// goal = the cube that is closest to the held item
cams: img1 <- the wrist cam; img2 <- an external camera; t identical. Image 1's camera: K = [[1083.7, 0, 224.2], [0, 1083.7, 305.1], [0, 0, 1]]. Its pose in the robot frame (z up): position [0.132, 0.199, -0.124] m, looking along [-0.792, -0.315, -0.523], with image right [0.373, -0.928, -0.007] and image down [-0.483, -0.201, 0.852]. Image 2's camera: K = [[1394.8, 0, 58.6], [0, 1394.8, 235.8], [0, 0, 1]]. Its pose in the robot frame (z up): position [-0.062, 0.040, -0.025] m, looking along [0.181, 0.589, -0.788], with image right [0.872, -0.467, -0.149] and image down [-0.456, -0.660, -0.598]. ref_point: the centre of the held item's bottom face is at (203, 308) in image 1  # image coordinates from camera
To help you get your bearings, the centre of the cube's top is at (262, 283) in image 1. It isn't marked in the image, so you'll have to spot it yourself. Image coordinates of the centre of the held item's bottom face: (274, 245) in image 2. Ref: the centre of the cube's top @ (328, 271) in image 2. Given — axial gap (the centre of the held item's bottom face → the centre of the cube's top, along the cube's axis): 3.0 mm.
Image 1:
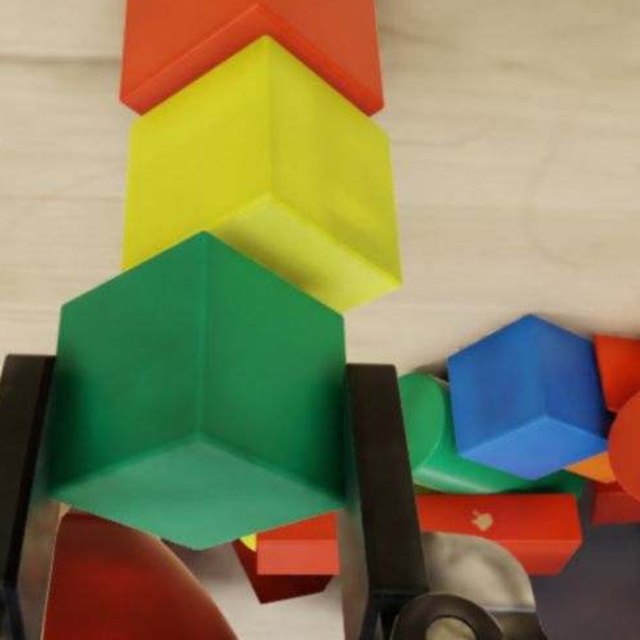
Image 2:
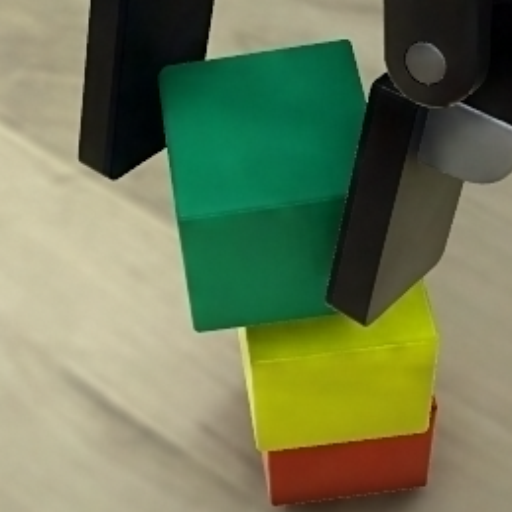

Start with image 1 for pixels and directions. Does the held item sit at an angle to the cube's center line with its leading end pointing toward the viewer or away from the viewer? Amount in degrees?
0°
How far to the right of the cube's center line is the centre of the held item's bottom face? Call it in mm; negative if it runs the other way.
-8.5
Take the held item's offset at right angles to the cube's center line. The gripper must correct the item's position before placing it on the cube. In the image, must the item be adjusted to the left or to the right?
To the right
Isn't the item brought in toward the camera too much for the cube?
No
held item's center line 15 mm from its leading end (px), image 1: (200, 403)
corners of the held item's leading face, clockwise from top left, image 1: (58, 303), (204, 225), (346, 314), (202, 375)
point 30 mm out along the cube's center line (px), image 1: (265, 478)
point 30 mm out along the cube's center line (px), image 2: (328, 148)
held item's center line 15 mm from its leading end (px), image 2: (270, 186)
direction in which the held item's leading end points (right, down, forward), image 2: [0.16, 0.59, 0.79]
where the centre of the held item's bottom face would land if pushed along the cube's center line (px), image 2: (275, 256)
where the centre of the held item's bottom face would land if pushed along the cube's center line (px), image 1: (203, 291)
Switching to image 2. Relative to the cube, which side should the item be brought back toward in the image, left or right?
Right
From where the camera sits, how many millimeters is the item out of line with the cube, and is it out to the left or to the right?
8.2 mm, to the left
